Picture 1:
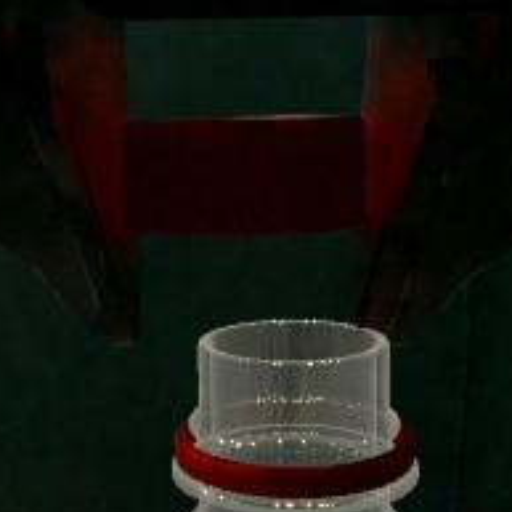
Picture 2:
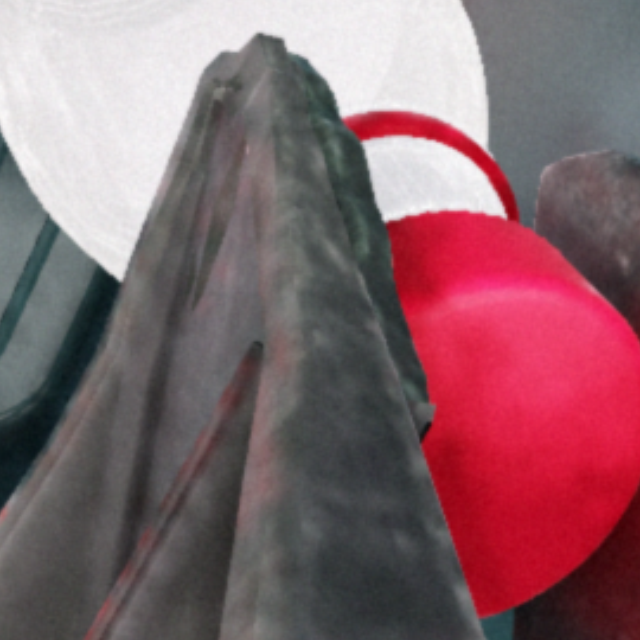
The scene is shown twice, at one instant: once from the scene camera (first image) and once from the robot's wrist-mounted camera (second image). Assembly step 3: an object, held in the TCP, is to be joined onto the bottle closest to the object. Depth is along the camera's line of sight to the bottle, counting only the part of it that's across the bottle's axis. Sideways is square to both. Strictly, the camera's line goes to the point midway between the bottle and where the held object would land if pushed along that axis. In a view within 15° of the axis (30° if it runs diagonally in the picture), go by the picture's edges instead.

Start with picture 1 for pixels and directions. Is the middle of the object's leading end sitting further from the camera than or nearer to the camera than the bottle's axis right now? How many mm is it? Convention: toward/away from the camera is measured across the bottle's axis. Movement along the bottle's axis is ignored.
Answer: further, 0.6 mm
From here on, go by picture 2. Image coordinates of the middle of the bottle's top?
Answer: (422, 320)
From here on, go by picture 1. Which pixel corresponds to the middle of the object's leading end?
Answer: (243, 222)
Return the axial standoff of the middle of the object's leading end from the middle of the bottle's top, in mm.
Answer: 15.3 mm
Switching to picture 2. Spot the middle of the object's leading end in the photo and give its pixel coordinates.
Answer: (425, 380)
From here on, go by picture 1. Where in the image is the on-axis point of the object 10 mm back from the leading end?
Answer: (242, 144)
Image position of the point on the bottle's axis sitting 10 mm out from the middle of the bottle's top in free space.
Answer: (291, 263)
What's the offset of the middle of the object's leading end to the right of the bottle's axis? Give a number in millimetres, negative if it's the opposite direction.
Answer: -6.1
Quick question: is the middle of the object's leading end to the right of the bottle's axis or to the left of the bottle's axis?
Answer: left
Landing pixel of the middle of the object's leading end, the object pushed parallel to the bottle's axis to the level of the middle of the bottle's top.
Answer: (245, 338)
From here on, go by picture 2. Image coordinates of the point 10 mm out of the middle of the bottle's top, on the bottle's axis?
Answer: (460, 370)
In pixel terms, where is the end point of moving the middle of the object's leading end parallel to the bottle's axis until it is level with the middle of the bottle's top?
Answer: (369, 300)
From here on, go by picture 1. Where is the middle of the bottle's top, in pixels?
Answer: (292, 339)
